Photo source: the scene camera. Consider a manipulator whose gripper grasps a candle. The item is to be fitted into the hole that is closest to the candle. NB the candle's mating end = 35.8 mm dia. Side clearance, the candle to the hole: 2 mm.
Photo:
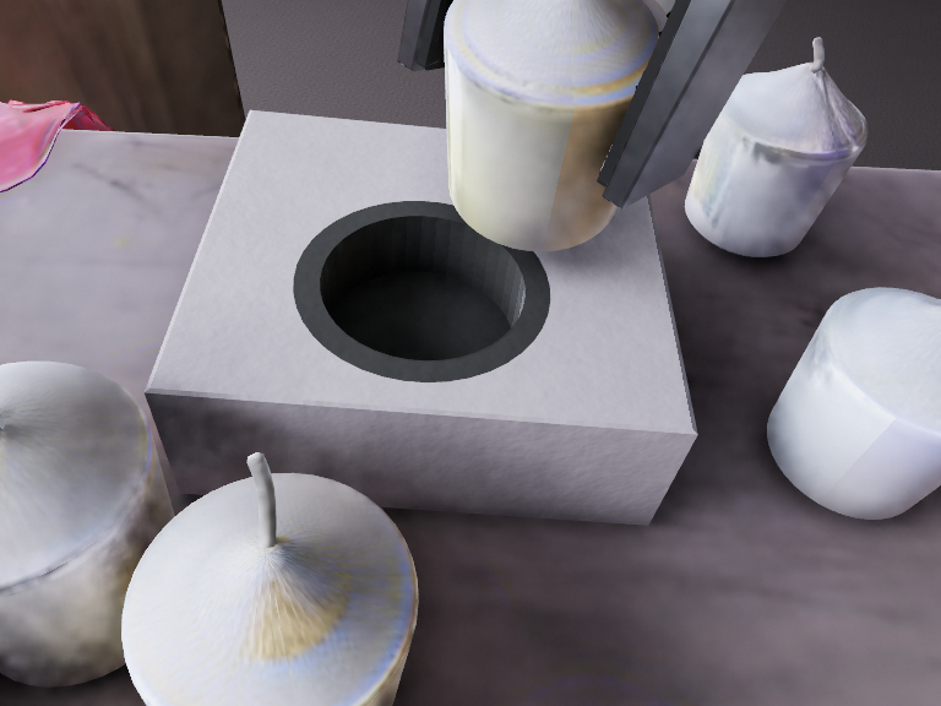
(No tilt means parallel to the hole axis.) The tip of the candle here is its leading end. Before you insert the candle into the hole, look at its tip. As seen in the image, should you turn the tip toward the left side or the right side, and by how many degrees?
The left side, 2 degrees

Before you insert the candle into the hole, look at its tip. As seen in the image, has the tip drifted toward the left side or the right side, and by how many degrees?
The right side, 2 degrees

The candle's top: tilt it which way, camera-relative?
Away from the camera.

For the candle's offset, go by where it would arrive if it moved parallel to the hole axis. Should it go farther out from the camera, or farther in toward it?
Farther in toward the camera, 20 mm.

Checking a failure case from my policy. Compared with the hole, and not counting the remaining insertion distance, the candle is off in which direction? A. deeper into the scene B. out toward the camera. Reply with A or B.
A

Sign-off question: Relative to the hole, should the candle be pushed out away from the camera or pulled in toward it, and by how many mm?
In toward the camera, 20 mm

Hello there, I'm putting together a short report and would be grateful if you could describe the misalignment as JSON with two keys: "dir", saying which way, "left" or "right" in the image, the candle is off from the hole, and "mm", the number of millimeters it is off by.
{"dir": "right", "mm": 19}

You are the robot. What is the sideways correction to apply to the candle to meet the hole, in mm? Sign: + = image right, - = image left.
-19 mm

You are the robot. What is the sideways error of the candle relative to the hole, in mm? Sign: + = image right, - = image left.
+19 mm
